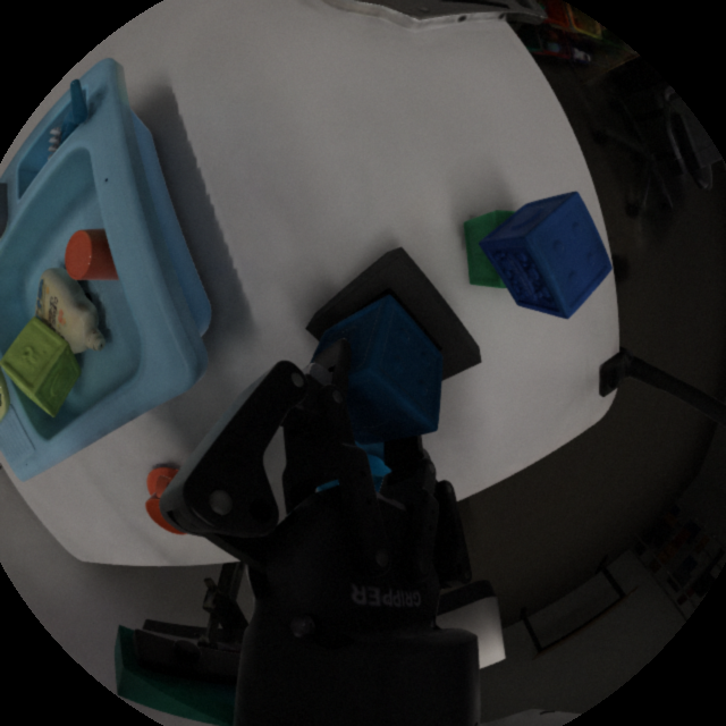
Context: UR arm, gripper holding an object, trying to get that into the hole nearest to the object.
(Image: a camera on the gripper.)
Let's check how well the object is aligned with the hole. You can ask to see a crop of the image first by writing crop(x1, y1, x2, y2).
crop(270, 190, 510, 430)
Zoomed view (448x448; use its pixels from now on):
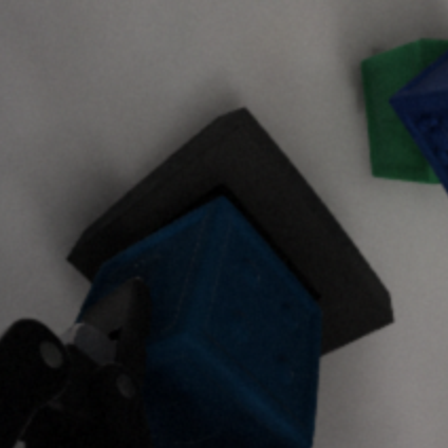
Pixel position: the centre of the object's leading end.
[211, 284]
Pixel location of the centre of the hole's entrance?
[213, 279]
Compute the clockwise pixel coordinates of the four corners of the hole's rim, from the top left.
[107, 263], [222, 180], [322, 298], [206, 357]
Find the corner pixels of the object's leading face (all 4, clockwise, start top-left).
[100, 262], [224, 190], [324, 309], [201, 354]
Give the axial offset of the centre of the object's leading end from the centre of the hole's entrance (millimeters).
12.5
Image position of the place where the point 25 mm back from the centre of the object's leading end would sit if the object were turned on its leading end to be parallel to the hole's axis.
[198, 335]
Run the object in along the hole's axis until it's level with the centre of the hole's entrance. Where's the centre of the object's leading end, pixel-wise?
[216, 263]
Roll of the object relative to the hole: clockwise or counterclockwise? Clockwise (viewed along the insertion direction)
Clockwise
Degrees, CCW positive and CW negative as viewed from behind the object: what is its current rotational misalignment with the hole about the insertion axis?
-3°
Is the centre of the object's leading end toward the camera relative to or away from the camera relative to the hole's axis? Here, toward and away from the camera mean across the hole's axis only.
Toward
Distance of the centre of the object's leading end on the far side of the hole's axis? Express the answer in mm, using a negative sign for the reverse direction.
-7.2
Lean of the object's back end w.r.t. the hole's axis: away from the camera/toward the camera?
Away
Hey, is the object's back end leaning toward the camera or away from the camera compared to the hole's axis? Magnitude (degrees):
8° away
